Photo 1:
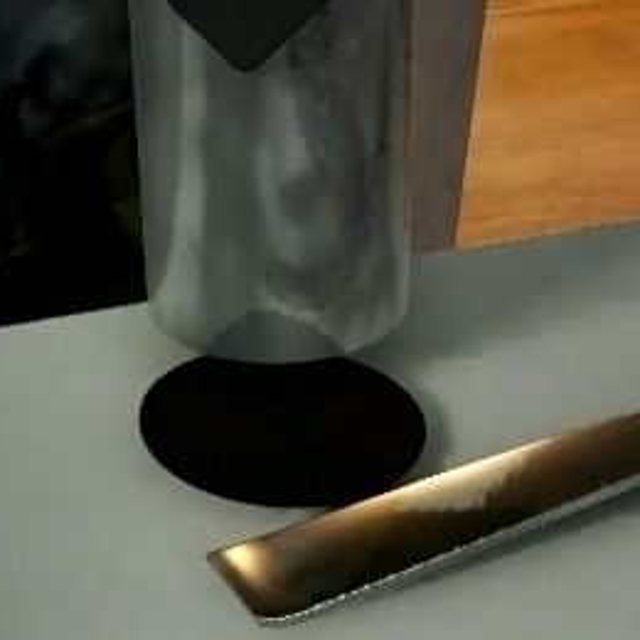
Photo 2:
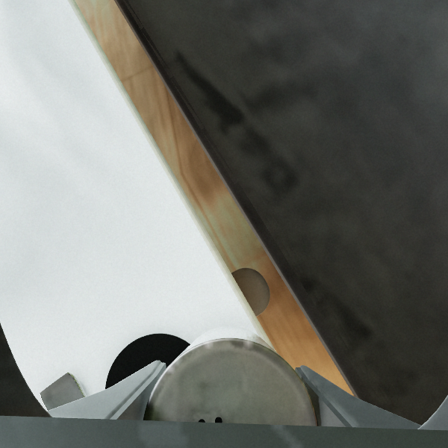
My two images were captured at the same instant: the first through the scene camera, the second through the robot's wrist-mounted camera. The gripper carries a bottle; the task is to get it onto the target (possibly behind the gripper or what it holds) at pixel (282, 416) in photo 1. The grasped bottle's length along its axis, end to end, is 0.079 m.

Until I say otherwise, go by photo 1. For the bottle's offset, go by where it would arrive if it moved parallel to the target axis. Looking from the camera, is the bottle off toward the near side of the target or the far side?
Far side
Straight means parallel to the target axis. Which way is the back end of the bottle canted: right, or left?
It's canted left.
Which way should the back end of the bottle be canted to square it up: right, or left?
It should be canted right.
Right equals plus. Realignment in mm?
2 mm
